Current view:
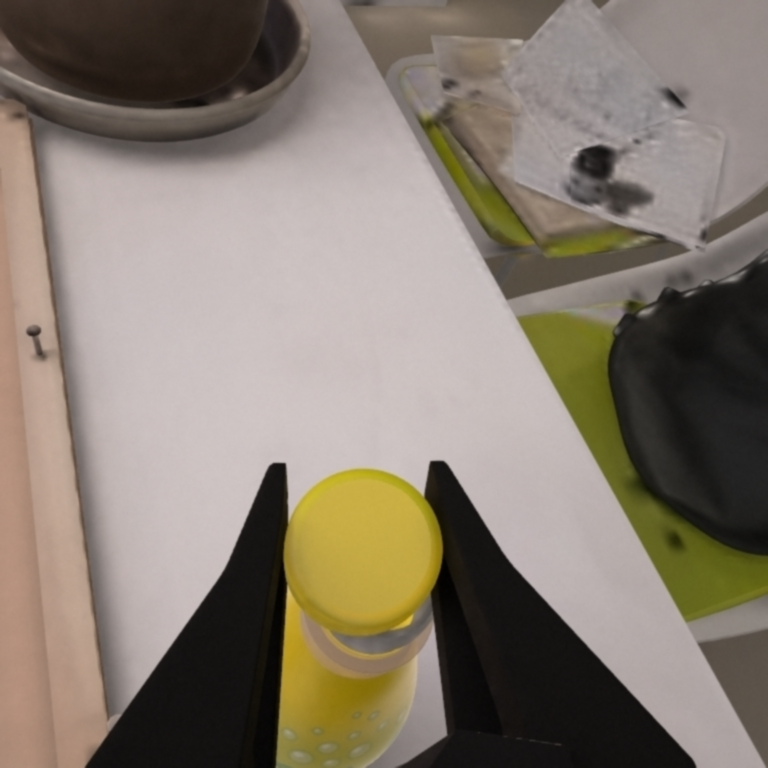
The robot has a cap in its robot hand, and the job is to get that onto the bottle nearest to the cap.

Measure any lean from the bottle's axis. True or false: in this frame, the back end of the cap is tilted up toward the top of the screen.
False
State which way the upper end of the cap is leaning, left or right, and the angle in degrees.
Left, 8 degrees
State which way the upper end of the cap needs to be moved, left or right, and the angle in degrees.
Right, 8 degrees
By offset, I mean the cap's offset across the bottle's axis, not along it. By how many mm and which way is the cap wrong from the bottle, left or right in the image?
8.4 mm left
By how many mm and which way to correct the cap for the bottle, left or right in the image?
8.4 mm right
